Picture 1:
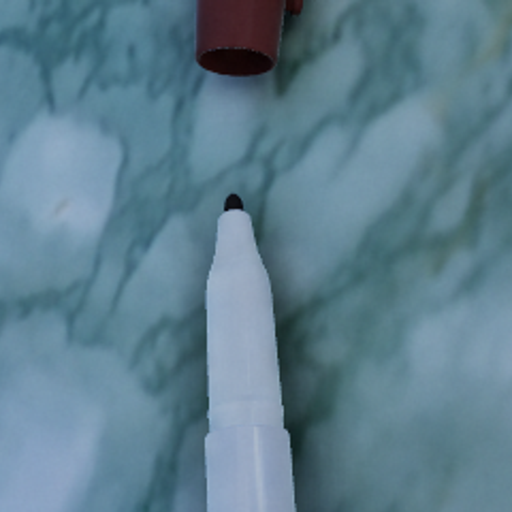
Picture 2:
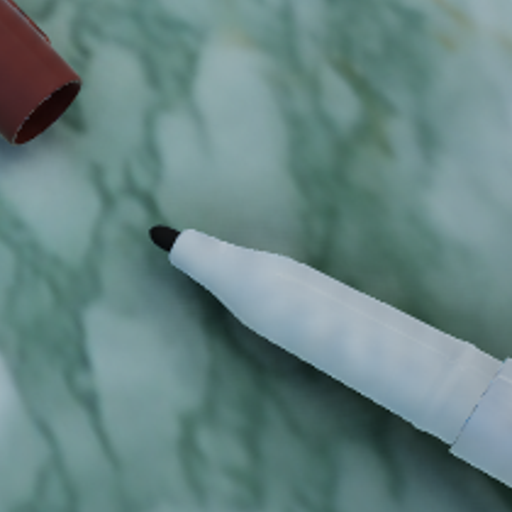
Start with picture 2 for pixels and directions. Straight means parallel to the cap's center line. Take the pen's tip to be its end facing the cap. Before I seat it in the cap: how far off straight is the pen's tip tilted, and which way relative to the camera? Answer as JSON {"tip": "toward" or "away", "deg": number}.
{"tip": "away", "deg": 9}
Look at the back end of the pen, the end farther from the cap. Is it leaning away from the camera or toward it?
Toward it
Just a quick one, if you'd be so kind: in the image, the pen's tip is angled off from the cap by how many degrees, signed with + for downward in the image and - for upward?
+17°
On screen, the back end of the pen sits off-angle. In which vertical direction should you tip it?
Down
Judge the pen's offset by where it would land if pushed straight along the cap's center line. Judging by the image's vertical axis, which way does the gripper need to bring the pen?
Up
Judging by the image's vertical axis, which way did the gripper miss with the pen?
Down
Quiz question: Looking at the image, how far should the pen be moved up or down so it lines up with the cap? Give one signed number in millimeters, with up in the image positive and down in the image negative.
+1.2 mm
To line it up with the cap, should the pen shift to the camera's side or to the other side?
the camera's side
